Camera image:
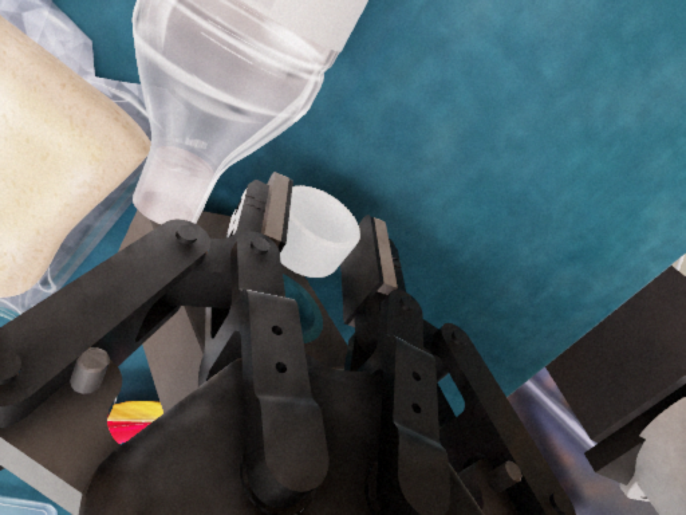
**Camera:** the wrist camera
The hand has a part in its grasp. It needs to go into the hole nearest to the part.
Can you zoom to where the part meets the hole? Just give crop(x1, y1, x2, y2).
crop(200, 200, 400, 400)
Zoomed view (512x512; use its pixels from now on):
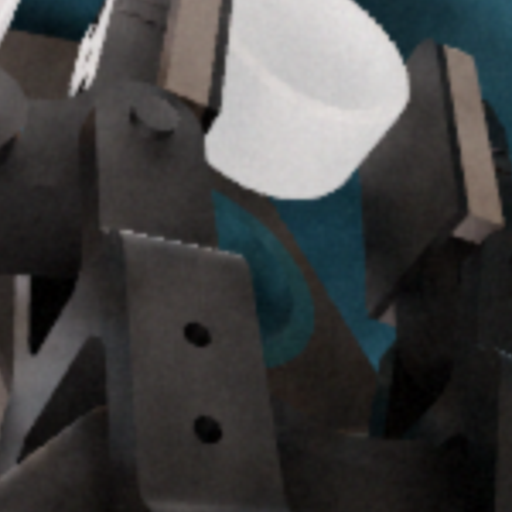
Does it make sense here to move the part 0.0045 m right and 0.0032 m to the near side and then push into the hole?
No. Swing the part's back end 10 degrees to the far side, pivoting on its leading end. Then make that move, and guide it straight in.
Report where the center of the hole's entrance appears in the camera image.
(198, 262)
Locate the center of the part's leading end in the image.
(258, 124)
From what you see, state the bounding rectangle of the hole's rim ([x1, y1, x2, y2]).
[98, 185, 292, 347]
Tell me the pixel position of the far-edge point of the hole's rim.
(230, 214)
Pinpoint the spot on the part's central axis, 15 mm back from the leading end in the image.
(306, 52)
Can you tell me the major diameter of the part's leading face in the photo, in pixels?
207 px
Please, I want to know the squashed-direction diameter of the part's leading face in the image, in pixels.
122 px
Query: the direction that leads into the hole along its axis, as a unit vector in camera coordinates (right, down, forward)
[-0.54, 0.73, 0.42]
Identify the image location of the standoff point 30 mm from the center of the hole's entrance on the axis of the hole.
(300, 117)
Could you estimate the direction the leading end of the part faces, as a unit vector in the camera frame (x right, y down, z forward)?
[-0.50, 0.66, 0.56]
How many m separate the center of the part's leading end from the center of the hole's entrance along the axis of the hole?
0.0237 m
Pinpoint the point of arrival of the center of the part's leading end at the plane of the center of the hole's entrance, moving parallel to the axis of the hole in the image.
(181, 236)
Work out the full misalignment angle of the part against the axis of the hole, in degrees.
10 degrees
